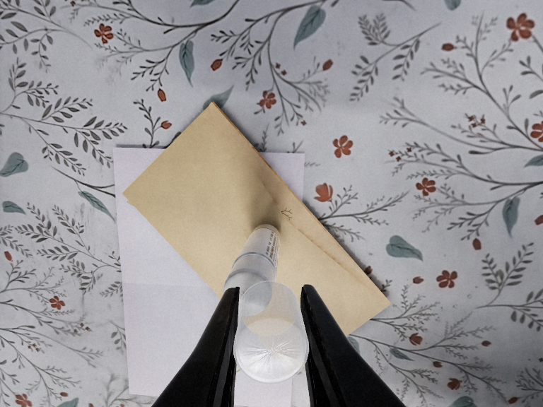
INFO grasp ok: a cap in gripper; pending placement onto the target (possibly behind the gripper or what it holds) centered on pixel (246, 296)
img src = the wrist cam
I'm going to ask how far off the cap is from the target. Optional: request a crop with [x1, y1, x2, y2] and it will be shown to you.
[200, 267, 340, 407]
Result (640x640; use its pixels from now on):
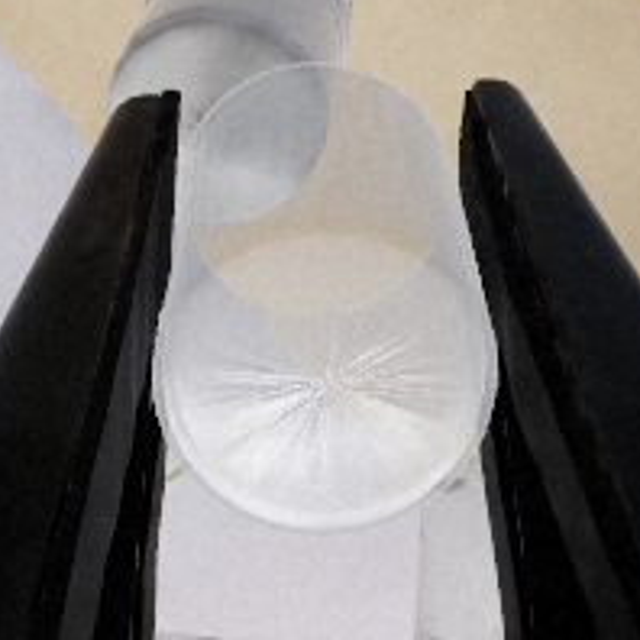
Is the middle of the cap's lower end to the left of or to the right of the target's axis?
Right
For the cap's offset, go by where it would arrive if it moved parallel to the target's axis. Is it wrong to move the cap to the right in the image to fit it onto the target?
Yes
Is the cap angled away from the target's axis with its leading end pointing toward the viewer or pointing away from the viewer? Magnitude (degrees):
Away, 2°
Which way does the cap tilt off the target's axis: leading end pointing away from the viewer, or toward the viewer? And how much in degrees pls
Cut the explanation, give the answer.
Away, 2°
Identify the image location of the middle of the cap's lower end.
(316, 191)
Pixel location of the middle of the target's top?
(210, 133)
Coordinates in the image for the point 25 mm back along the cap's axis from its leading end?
(326, 385)
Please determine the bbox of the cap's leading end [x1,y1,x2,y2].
[177, 60, 454, 318]
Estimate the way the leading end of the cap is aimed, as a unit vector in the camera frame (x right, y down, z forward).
[-0.04, -0.13, 0.99]
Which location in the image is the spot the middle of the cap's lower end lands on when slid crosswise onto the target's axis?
(197, 170)
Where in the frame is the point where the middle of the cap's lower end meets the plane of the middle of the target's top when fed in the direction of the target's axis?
(322, 152)
